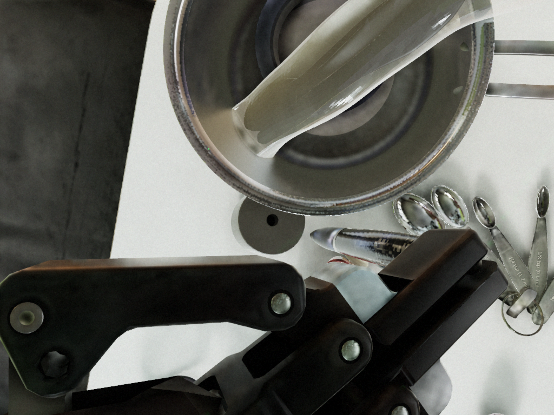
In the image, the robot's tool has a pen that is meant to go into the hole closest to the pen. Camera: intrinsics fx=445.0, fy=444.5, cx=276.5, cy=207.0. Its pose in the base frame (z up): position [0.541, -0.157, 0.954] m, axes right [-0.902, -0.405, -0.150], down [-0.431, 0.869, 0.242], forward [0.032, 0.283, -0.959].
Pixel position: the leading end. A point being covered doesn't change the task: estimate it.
(312,235)
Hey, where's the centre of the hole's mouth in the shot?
(272,220)
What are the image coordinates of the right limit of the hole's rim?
(278,220)
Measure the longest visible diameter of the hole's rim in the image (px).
12 px
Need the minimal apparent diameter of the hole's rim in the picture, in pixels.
12 px
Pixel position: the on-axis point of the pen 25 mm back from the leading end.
(327,237)
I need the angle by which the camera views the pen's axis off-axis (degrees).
17°
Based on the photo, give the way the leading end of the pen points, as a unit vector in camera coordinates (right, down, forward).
[-0.21, 0.01, 0.98]
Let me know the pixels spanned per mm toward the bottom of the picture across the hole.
1.4
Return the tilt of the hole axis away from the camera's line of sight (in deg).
14°
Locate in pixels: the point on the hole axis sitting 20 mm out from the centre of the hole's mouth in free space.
(279,218)
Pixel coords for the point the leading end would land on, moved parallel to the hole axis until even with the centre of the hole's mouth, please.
(279,237)
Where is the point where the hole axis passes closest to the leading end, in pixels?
(304,212)
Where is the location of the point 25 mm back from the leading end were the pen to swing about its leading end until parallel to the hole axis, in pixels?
(328,233)
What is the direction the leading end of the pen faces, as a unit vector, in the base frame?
[0.22, 0.37, -0.90]
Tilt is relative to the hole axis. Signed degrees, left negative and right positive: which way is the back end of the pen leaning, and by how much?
-2°
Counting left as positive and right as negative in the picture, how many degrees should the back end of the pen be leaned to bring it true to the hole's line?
-2°
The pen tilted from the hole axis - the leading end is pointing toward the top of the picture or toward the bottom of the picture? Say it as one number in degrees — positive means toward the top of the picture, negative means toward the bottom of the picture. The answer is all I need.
+4
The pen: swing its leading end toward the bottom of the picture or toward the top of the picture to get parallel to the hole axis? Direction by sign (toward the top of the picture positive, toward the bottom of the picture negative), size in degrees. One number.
-4
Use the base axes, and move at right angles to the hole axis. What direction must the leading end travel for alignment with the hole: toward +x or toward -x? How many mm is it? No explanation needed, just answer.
+x, 10 mm
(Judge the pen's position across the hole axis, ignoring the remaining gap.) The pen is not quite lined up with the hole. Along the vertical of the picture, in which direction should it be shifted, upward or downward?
Upward
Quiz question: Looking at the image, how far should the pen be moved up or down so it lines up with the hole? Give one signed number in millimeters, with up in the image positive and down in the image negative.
+13 mm
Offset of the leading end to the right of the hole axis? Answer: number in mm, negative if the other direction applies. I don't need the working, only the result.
+5
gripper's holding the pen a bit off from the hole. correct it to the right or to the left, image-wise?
to the left
